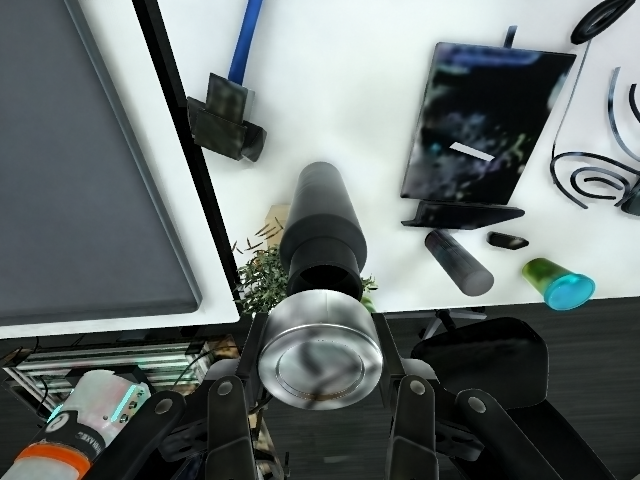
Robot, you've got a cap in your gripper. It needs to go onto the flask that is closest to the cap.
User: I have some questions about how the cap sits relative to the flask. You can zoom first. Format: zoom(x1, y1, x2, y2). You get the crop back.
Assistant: zoom(230, 230, 390, 390)
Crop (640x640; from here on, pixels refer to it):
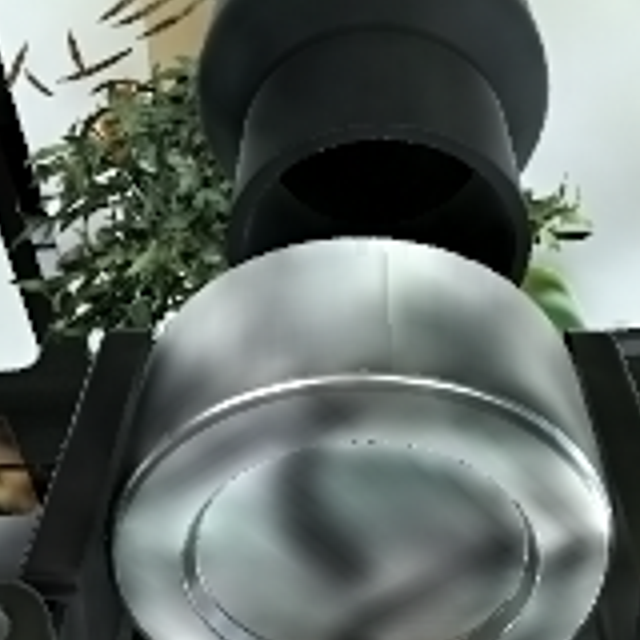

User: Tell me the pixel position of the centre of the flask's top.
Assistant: (379, 252)

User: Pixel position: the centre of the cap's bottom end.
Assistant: (359, 412)

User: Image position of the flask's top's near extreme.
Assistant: (377, 122)

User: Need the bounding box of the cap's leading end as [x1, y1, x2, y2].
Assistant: [141, 234, 576, 559]

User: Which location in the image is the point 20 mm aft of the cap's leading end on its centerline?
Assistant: (360, 550)

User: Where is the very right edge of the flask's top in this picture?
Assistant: (534, 249)

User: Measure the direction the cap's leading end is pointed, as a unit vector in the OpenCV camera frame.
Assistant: [-0.01, -0.42, 0.91]

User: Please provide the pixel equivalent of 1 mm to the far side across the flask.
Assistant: 4.8

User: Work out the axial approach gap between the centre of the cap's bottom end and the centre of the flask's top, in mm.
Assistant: 31 mm

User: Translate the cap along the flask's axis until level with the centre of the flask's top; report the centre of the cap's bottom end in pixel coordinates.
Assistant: (358, 253)

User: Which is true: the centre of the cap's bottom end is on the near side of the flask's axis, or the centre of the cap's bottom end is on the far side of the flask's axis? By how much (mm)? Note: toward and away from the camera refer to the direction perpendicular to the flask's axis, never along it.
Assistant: 0 mm

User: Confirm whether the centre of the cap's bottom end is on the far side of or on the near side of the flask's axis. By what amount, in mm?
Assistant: 0 mm

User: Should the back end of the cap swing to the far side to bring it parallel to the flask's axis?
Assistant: Yes

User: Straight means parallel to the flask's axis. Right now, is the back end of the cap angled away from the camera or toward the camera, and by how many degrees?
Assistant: Toward the camera, 3 degrees

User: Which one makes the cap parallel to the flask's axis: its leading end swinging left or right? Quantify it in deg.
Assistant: 0°
